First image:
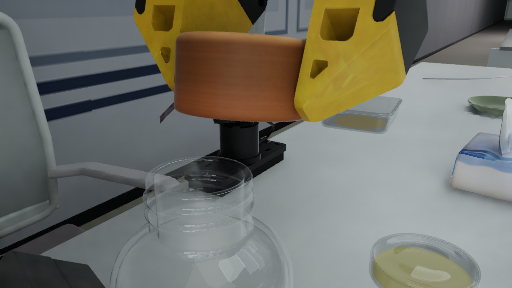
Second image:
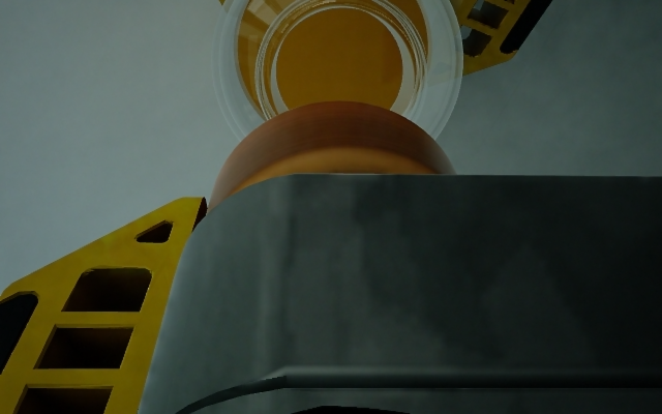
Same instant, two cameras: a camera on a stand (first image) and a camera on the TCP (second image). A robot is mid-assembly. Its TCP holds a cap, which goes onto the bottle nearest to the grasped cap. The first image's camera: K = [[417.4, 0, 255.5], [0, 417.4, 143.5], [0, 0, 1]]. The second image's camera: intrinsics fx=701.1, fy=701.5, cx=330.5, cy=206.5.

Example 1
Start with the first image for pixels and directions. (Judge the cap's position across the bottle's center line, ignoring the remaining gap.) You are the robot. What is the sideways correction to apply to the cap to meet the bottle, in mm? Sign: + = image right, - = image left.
-15 mm
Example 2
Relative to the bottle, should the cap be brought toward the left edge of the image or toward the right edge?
It should be brought toward the left edge.
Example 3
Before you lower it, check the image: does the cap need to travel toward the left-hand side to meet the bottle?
Yes
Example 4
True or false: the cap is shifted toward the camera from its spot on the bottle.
False
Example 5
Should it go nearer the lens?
Yes
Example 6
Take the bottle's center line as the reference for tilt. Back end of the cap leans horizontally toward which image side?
Right
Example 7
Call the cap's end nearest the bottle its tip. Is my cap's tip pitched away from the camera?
No.
